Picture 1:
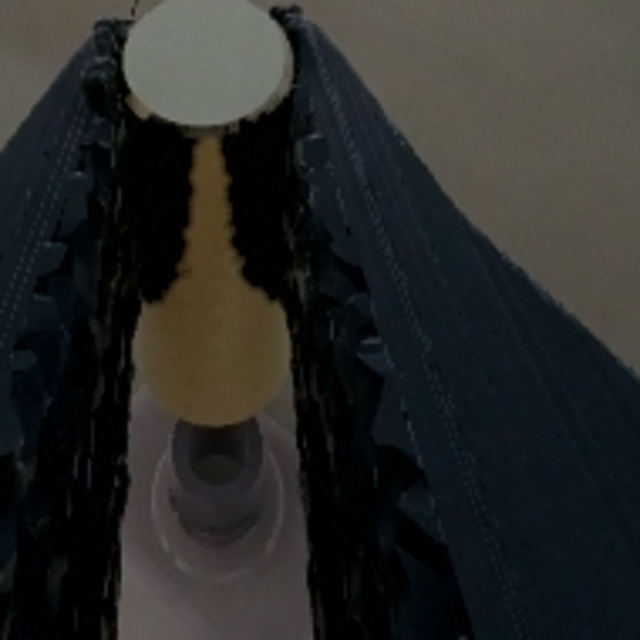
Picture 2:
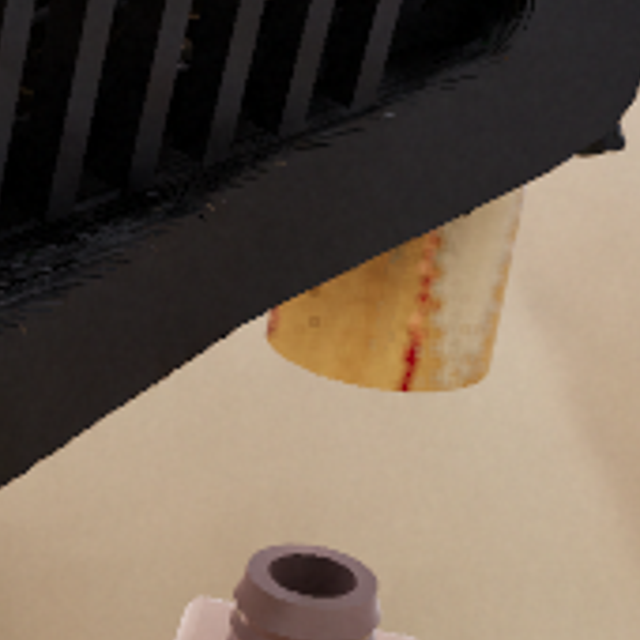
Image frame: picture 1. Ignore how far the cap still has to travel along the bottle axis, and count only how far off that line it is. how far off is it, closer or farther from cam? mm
farther, 2 mm

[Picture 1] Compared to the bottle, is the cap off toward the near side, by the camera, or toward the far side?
Toward the far side, 2 mm.
